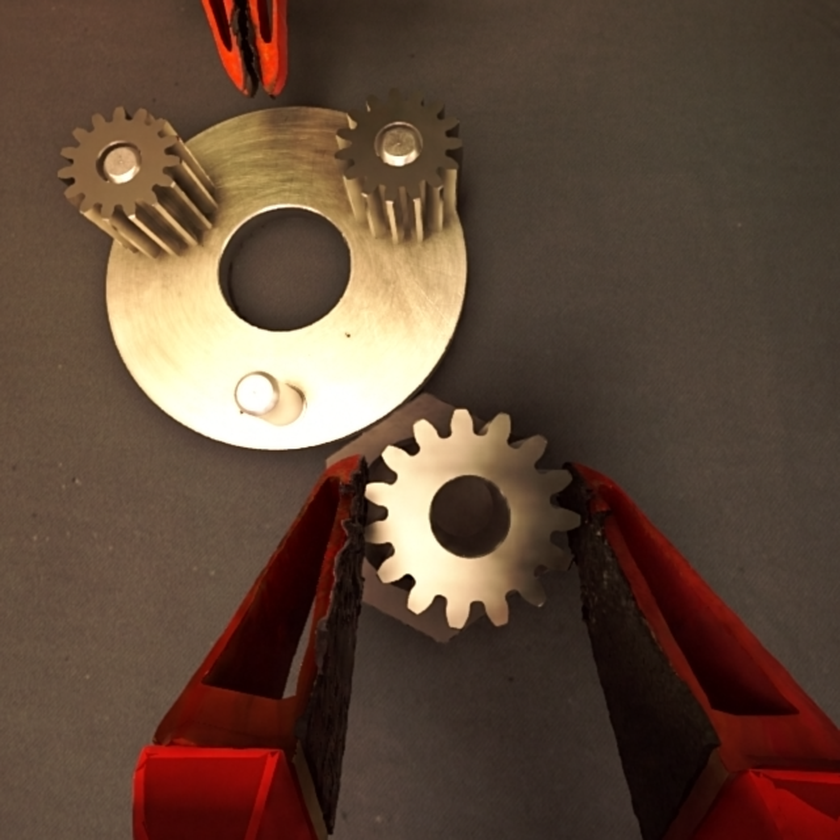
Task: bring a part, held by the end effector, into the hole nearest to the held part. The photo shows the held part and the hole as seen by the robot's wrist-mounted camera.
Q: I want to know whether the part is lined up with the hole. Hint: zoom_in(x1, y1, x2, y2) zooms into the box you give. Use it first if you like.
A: zoom_in(250, 290, 640, 680)
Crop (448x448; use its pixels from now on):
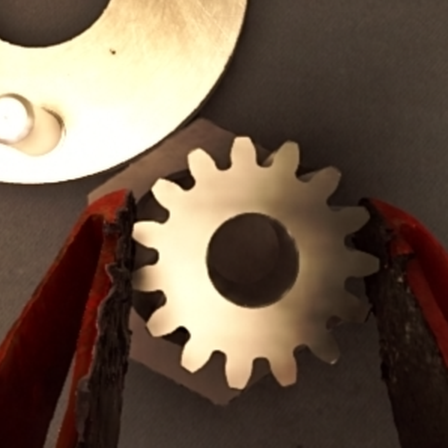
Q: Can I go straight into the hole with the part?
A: Not yet. Swing the part's tail end 3° up in the image, pivoting on its leading end. Shift the part 7 mm left and 3 mm down in the image. Then slide it straight in.
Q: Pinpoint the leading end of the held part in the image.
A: (243, 247)
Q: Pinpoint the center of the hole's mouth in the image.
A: (211, 256)
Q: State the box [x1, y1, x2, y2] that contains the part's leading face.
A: [147, 149, 341, 347]
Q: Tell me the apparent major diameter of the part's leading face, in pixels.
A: 199
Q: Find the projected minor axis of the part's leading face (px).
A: 193
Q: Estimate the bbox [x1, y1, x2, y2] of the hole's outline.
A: [120, 164, 304, 352]
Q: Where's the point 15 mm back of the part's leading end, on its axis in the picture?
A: (248, 254)
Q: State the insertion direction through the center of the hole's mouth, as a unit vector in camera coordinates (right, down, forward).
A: [0.04, 0.15, 0.99]
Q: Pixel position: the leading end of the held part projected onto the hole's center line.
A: (210, 259)
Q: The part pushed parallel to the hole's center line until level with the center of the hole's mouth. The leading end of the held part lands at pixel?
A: (240, 245)
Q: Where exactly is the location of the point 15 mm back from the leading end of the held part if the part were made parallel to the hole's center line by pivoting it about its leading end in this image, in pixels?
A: (247, 250)
